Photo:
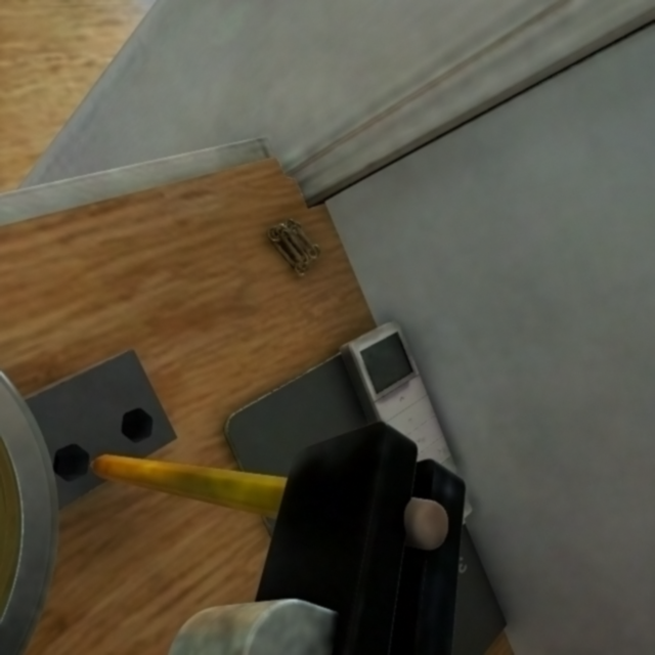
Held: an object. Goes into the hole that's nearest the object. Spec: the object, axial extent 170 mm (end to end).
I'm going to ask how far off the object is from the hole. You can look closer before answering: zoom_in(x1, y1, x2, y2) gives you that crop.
zoom_in(20, 420, 130, 530)
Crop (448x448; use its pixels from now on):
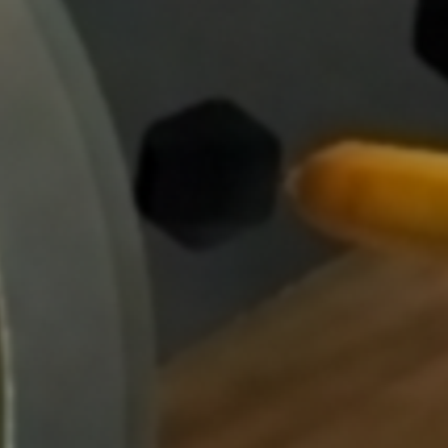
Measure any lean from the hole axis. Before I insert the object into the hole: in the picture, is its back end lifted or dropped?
Dropped
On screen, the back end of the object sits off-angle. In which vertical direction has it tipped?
Down
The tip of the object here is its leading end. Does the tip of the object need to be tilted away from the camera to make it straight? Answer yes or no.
no
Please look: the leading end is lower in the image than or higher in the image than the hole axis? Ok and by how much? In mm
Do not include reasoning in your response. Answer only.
1 mm lower
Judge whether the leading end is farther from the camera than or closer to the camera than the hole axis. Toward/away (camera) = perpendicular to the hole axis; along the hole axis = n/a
farther
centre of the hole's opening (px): [209, 174]
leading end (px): [283, 178]
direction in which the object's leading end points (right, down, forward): [-0.57, 0.12, 0.81]
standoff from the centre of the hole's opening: 9 mm
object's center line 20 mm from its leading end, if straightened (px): [372, 172]
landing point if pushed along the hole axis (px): [245, 181]
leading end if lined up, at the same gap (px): [246, 171]
